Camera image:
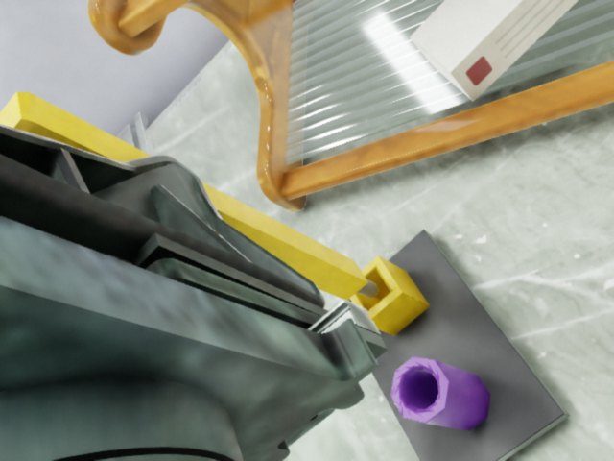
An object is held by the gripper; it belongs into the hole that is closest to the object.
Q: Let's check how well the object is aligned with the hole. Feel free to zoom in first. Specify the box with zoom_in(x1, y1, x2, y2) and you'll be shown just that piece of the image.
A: zoom_in(340, 240, 440, 340)
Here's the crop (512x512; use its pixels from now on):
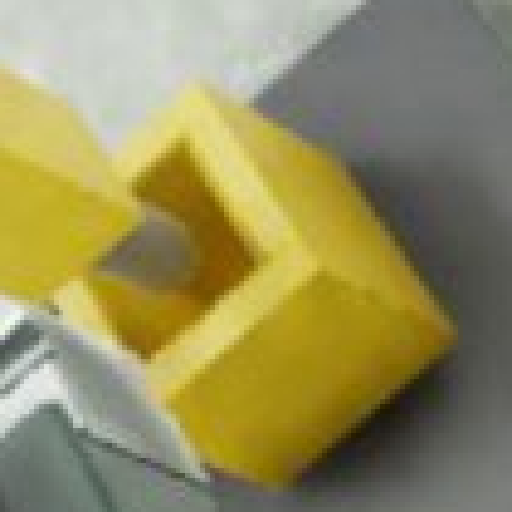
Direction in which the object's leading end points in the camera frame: [0.58, 0.31, 0.75]
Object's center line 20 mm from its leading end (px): x=69, y=213
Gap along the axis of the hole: 1 mm
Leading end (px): x=173, y=262
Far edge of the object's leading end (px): x=147, y=250

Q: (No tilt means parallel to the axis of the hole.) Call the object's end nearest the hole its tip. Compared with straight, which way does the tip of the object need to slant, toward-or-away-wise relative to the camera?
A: Toward the camera
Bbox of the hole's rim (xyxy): [65, 138, 263, 370]
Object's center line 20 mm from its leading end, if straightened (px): x=63, y=210

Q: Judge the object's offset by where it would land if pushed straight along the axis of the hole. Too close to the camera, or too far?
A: Too close.

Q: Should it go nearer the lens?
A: No

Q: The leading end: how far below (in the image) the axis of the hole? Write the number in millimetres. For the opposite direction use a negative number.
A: 0
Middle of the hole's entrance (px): x=161, y=253
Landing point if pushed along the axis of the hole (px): x=179, y=265

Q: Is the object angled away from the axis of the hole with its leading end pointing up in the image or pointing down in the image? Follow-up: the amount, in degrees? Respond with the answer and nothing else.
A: 0°
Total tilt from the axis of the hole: 2°
